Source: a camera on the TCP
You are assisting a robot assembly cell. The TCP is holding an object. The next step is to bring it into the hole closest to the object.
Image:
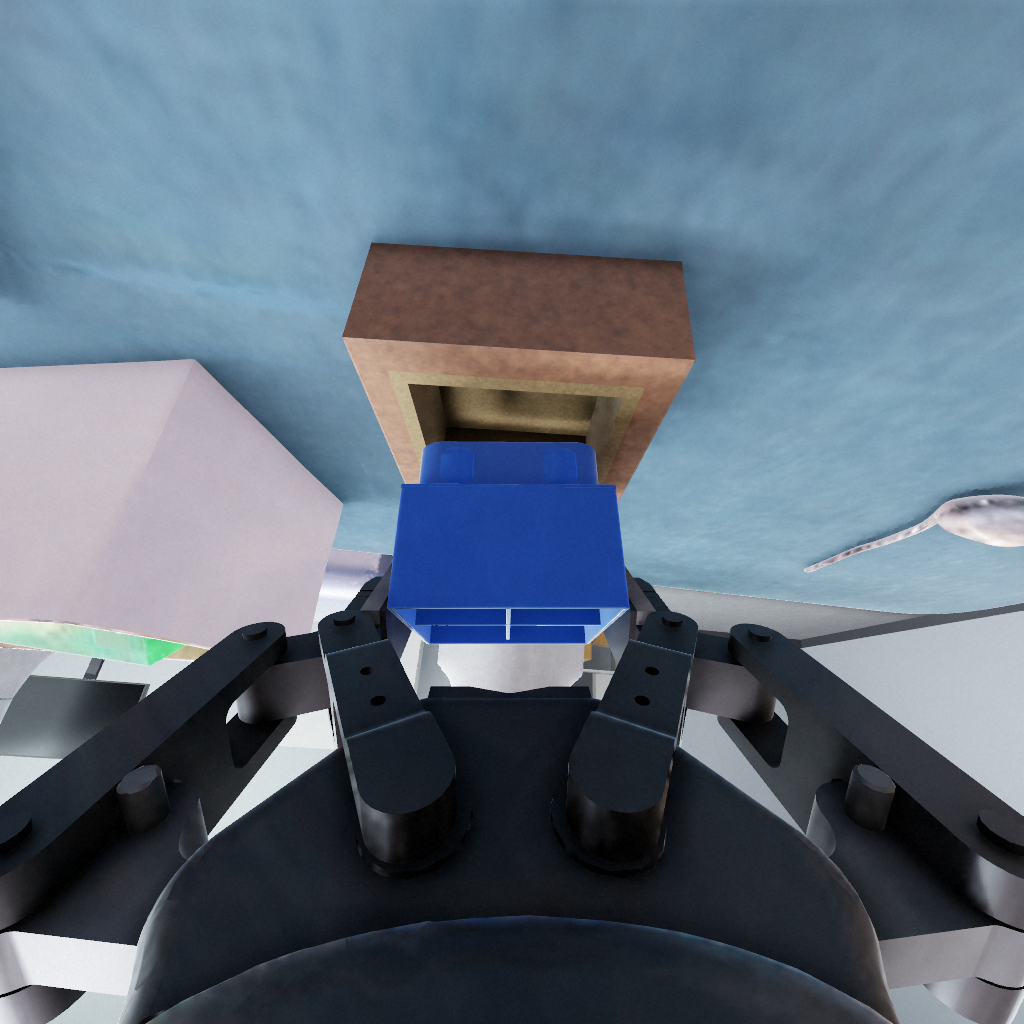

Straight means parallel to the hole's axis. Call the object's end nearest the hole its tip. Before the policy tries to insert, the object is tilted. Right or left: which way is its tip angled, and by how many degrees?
Left, 4 degrees
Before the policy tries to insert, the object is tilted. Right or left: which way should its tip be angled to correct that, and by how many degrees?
Right, 4 degrees
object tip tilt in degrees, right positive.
-4
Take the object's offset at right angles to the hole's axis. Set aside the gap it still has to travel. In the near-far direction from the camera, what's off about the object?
It's too far from the camera.
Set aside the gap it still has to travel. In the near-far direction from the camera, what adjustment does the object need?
Move it nearer the camera.
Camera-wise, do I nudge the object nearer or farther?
nearer
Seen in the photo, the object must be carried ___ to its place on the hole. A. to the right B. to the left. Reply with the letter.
A
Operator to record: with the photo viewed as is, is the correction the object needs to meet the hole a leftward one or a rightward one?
Rightward
